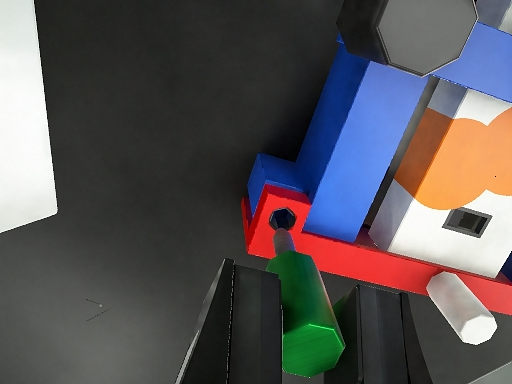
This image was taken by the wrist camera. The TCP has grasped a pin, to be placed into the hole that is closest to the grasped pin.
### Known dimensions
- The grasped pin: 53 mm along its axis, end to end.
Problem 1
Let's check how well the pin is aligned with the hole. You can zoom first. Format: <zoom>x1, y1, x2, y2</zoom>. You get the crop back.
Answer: <zoom>220, 190, 340, 310</zoom>
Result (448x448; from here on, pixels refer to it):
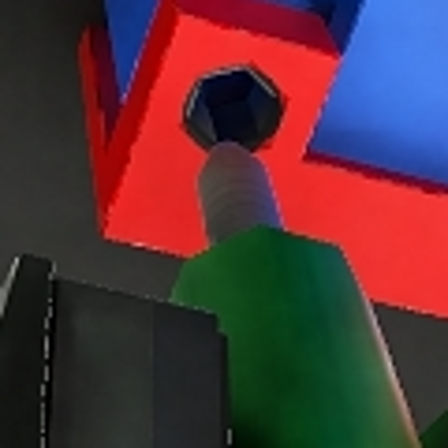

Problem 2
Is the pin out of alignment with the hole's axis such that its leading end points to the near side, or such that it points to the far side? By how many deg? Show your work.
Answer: Leading end at (226, 154)
30 mm back along its center line: (275, 360)
If it were straight, that would be at (285, 363)
The difference has a component of 5.3 px to the near side
At about 12.27 px/mm, that's 5.3 / 12.27 = 0.4 mm
Its back end leans asin(0.4 / 30) = 1° that way, so its leading end points to the far side
=> Far side, 1°

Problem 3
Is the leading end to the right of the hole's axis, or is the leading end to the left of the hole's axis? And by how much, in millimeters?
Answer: Left, 1.7 mm

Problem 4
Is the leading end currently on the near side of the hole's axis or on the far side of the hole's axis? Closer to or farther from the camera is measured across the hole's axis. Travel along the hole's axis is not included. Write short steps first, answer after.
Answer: Leading end at (226, 154), hole at (233, 111)
Gap along the axis ≈ 12.9 mm
Pushed straight in, it lands at (207, 88)
Its miss has a component of 29.3 px to the near side
Scale that way ≈ 9.67 px/mm
Offset = 29.3 / 9.67 = 3.0 mm
=> Near side

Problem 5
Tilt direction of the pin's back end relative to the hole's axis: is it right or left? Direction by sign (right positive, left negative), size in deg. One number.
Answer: -1

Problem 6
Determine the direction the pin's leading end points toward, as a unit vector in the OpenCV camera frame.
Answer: [-0.06, -0.38, 0.92]
